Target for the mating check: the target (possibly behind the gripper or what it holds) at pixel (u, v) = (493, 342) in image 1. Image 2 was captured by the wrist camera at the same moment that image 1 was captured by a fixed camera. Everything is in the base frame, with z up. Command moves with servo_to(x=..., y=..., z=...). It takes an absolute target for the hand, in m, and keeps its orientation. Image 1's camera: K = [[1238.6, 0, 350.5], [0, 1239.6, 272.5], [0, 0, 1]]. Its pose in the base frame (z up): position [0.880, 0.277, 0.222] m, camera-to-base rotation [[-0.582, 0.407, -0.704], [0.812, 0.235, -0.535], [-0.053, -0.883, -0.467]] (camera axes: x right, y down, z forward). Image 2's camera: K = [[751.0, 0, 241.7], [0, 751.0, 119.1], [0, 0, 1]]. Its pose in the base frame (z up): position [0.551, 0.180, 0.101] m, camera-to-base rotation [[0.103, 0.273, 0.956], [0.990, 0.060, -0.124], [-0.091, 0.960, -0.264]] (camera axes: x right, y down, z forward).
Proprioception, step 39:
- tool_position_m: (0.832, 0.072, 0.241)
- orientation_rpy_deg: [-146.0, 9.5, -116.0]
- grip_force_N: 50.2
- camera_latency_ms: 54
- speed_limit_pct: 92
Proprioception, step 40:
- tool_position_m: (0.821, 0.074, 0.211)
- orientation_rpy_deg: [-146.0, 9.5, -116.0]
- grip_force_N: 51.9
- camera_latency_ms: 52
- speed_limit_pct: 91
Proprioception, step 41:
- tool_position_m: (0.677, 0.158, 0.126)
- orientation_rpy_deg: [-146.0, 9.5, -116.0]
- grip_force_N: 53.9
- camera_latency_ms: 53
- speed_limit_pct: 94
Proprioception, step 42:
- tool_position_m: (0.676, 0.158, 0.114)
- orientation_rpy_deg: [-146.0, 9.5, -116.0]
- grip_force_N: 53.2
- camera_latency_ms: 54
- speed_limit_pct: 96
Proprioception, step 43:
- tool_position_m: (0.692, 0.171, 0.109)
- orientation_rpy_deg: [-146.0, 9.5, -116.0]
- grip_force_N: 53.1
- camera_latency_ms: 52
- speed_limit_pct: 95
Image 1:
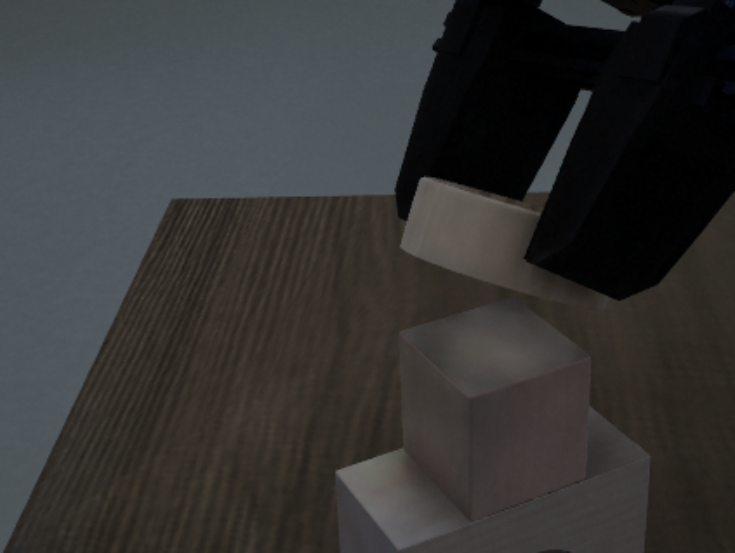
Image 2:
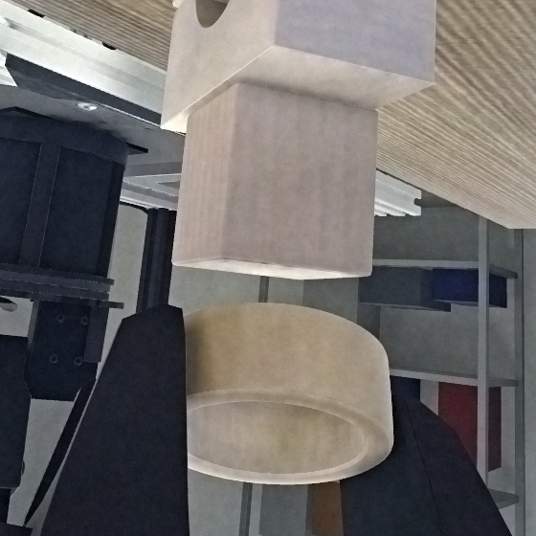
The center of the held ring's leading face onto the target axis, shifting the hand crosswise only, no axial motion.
servo_to(x=0.692, y=0.169, z=0.109)
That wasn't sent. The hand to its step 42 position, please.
servo_to(x=0.676, y=0.158, z=0.114)
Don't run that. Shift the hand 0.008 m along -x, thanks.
servo_to(x=0.684, y=0.171, z=0.109)
